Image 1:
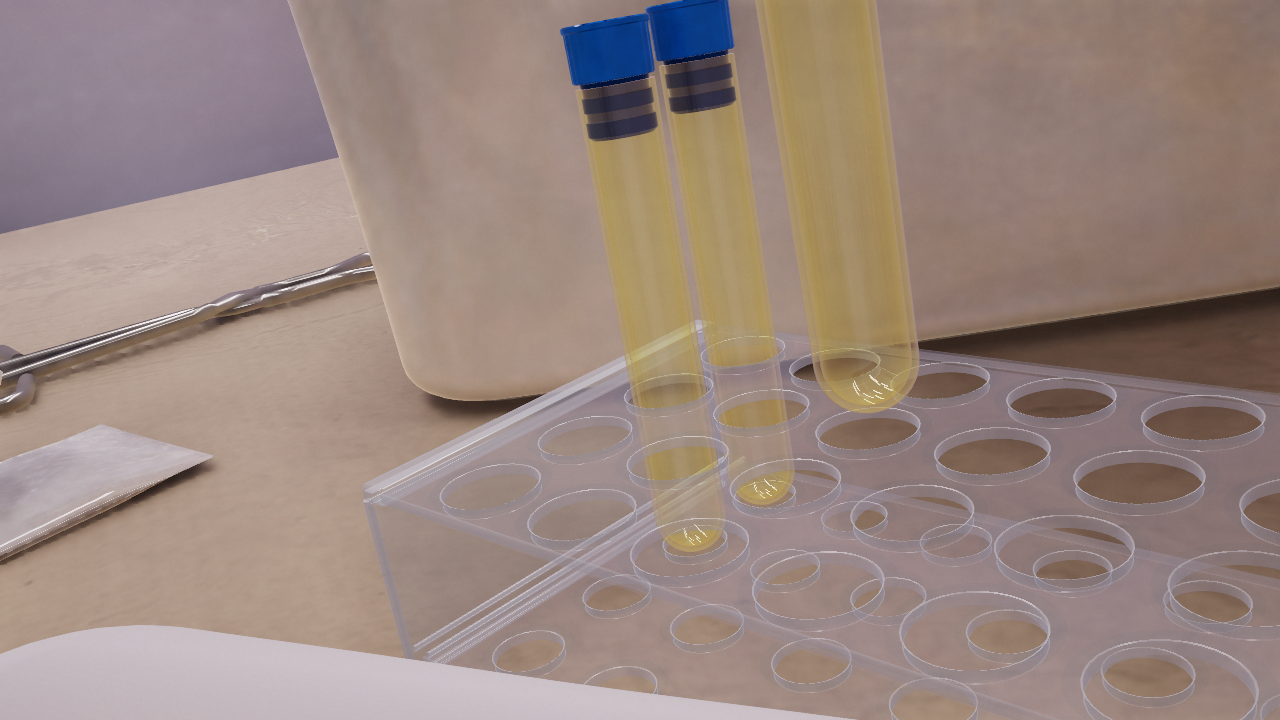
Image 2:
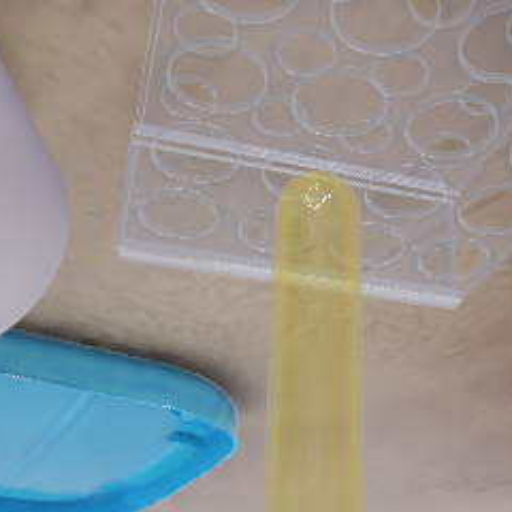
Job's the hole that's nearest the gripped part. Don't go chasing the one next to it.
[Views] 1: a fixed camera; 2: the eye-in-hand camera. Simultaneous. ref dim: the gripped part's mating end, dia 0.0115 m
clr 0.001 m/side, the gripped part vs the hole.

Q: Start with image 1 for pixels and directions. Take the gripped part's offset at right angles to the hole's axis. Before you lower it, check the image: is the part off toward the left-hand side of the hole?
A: Yes

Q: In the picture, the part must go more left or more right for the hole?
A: More right

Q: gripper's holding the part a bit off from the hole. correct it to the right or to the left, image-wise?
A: to the right

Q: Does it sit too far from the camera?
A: No.
